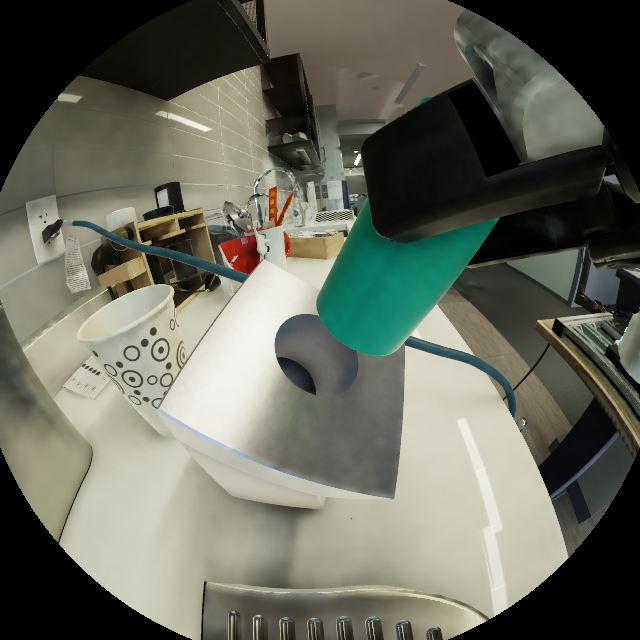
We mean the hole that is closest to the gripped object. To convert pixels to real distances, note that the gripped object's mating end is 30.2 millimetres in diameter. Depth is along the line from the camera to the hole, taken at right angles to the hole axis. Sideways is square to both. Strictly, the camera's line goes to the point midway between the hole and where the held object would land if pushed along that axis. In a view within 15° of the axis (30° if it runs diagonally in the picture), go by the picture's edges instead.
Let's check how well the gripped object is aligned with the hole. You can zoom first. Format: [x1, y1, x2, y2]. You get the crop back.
[220, 170, 480, 430]
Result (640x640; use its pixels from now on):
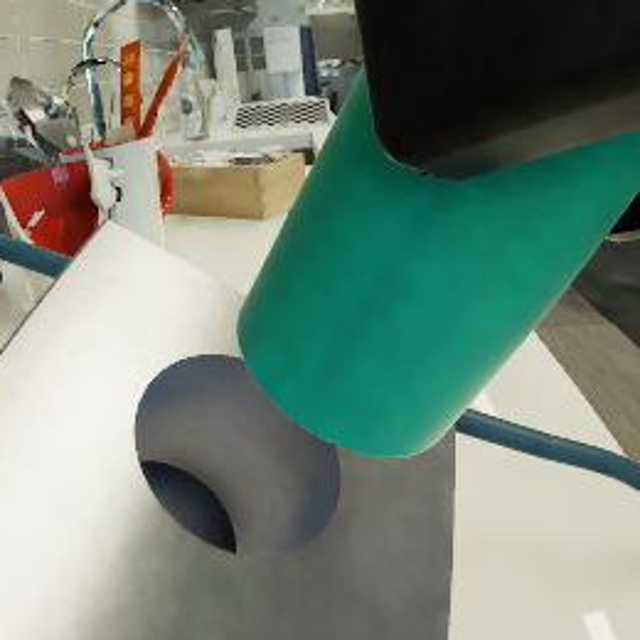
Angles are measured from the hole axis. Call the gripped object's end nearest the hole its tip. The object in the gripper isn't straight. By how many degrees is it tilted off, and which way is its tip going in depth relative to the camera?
3°, tip toward the camera
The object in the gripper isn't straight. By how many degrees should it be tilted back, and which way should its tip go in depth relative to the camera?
3°, tip away from the camera
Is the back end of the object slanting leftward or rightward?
It slants leftward.
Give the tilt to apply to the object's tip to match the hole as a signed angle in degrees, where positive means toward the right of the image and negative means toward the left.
-9°
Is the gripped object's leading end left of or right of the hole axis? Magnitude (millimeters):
right, 2.0 mm
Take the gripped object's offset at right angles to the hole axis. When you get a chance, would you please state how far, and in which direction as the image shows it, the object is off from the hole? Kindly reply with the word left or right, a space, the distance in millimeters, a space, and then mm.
right 2.0 mm
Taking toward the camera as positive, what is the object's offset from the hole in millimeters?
-5.3 mm
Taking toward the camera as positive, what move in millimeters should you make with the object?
5.3 mm
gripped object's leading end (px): (346, 364)
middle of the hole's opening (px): (244, 447)
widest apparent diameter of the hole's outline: 229 px
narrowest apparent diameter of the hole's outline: 177 px
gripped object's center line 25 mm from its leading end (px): (451, 197)
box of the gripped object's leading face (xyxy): [235, 287, 444, 461]
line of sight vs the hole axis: 40°
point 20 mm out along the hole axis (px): (320, 367)
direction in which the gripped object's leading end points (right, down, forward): [-0.36, 0.69, 0.63]
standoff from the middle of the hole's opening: 18.9 mm
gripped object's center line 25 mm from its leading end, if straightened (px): (478, 224)
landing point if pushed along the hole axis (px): (273, 437)
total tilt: 10°
